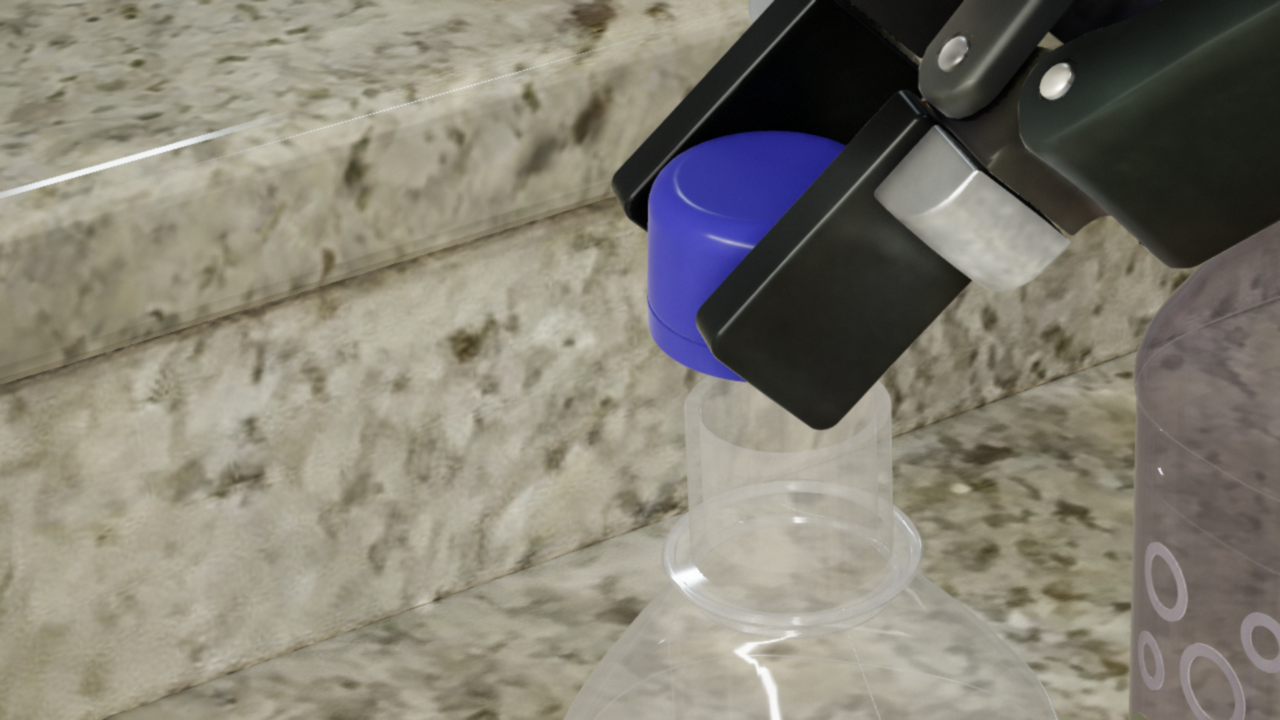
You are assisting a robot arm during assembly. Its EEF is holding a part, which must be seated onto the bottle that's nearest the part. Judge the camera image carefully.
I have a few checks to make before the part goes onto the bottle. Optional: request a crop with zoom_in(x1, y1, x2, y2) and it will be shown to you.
zoom_in(570, 130, 1020, 580)
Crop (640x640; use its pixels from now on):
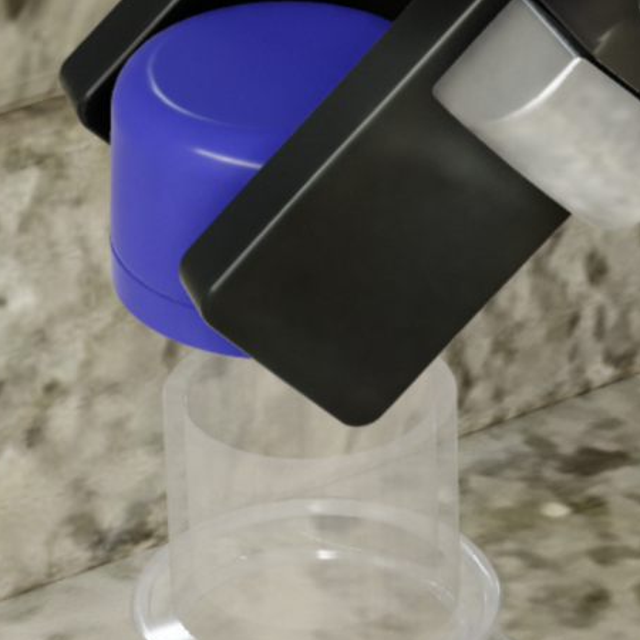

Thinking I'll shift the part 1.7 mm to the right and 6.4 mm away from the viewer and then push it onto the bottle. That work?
Not yet. That move goes the wrong way. Move the part 1.7 mm to the right and 6.4 mm toward the viewer. Then push it straight on.

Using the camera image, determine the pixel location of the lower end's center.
(285, 270)

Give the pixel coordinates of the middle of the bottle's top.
(309, 393)

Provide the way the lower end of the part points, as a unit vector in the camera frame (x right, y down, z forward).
[0.03, 0.85, 0.52]

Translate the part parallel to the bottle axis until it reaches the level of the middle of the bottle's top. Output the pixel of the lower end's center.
(288, 355)
